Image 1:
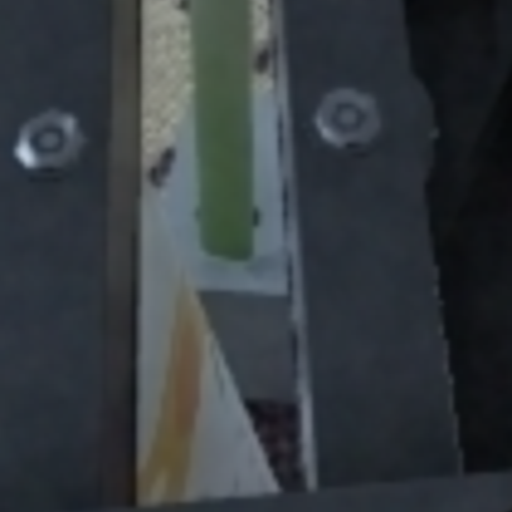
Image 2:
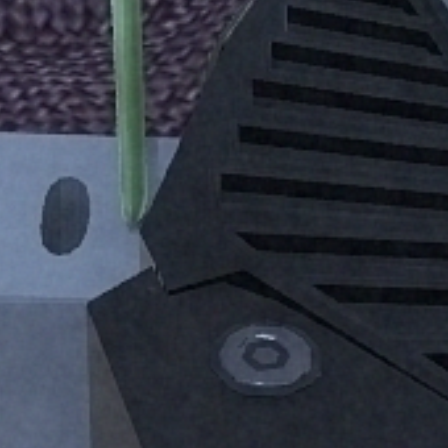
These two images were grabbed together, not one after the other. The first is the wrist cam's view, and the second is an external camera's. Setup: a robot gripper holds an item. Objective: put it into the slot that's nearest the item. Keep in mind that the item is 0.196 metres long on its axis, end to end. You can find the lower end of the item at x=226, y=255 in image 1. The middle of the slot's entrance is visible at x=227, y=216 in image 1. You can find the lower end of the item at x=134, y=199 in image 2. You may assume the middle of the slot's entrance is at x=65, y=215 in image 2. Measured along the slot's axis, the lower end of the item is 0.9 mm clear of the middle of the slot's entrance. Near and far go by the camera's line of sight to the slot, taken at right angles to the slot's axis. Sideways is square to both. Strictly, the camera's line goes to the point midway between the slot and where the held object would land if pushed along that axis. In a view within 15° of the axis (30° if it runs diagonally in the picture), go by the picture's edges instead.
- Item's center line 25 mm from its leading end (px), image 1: x=222, y=166
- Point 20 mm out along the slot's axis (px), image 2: x=62, y=48
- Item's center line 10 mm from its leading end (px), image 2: x=130, y=108
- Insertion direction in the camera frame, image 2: [-0.06, 0.74, 0.67]
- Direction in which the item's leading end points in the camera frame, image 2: [0.00, 0.85, 0.52]
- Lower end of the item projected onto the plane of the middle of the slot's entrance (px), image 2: x=134, y=206
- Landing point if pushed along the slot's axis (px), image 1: x=227, y=258

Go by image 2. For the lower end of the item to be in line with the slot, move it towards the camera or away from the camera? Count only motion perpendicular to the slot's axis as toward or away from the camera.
Towards

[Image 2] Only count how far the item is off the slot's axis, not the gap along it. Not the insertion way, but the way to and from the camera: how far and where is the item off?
1.1 mm too far from the camera

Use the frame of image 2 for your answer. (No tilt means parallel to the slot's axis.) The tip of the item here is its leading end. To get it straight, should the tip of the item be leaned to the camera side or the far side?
Lean it 11° to the far side.

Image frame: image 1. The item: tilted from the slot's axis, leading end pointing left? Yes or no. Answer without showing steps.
Yes

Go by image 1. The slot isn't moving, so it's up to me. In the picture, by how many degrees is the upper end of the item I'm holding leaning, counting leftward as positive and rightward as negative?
-11°
